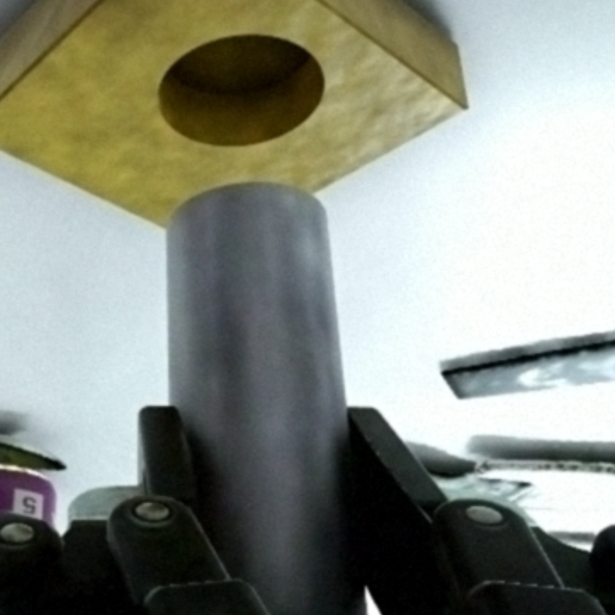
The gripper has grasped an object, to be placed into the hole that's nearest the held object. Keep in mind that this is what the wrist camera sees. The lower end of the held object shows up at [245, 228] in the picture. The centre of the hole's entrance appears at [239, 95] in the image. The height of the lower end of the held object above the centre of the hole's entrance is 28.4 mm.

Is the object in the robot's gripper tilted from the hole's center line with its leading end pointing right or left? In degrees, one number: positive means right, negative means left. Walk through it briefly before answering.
Leading end at [245, 228]
50 mm back along its center line: [259, 469]
If it were straight, that would be at [255, 468]
The difference has a component of 3.6 px right
At about 5.8 px/mm, that's 3.6 / 5.8 = 0.6 mm
Its back end leans asin(0.6 / 50) = 1° that way, so its leading end points left
Answer: -1

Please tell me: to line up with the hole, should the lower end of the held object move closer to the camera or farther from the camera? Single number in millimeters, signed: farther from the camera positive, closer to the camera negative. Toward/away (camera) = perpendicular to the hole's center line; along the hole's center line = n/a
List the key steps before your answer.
Leading end at [245, 228], hole at [239, 95]
Gap along the axis ≈ 28.4 mm
Pushed straight in, it lands at [240, 114]
Its miss has a component of 19.6 px farther from the camera
Scale that way ≈ 3.18 px/mm
Offset = 19.6 / 3.18 = 6.2 mm
Answer: -6.2
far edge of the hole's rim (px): [241, 146]
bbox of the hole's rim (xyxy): [157, 35, 324, 146]
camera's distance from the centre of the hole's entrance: 19.8 cm
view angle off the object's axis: 58°
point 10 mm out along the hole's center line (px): [241, 134]
